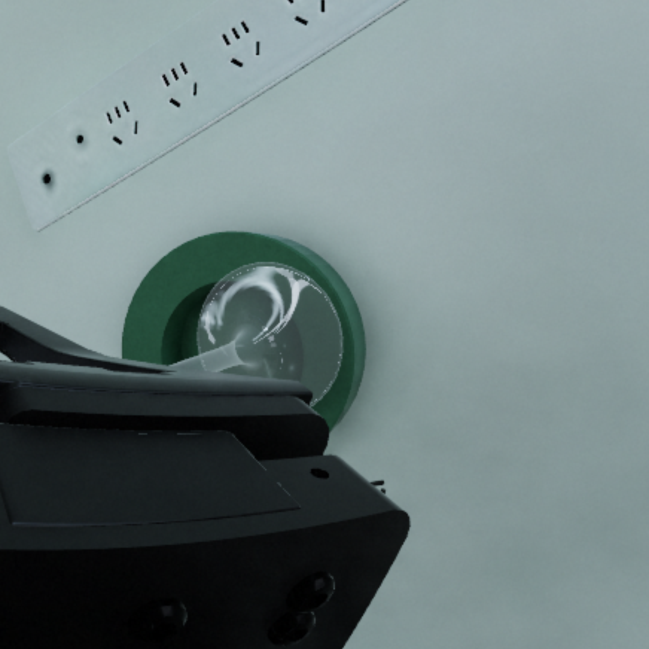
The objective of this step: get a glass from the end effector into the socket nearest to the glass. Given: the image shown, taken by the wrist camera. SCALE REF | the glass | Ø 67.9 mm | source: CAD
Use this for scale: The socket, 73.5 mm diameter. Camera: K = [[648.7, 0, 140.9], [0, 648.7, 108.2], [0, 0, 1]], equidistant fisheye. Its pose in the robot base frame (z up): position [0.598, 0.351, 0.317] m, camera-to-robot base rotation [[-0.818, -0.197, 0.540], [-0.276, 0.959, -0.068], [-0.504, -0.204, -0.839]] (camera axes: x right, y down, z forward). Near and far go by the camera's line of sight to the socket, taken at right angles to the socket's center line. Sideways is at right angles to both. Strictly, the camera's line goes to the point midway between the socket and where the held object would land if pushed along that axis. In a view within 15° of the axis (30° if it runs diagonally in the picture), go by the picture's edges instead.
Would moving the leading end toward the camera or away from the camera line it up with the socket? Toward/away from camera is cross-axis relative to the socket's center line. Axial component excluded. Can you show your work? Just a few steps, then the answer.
Leading end at (268, 340), socket at (229, 356)
Gap along the axis ≈ 25.7 mm
Pushed straight in, it lands at (286, 334)
Its miss has a component of 61.6 px toward the camera
Scale that way ≈ 2.0 px/mm
Offset = 61.6 / 2.0 = 30.8 mm
Answer: away

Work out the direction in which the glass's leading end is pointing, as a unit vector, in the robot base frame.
[-0.10, -0.09, -0.99]

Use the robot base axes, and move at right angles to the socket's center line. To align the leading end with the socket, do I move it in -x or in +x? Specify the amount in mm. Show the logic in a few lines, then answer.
Move down in the image ≈ 0.6 mm, along [-0.63, 0.78, 0.00]
Move away from the camera ≈ 30.8 mm, along [0.78, 0.63, 0.00]
x: 0.6 × -0.63 + 30.8 × 0.78 = 23.6 mm
Answer: +x, 23.6 mm

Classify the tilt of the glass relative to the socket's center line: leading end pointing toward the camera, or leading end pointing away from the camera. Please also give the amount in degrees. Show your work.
If it were straight, the glass would be seen about 20° from end-on
It's seen about 28° from end-on
Its rear end leans 28 - 20 = 8° away from the camera, so its leading end points toward the camera
Answer: toward, 8°

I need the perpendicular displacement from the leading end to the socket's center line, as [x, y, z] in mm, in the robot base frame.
[23.5, 19.9, 0.0]
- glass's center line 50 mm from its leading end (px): (206, 364)
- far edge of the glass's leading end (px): (205, 363)
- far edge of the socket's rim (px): (165, 377)
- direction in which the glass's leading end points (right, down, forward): [0.61, 0.13, 0.78]
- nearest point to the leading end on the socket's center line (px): (206, 364)
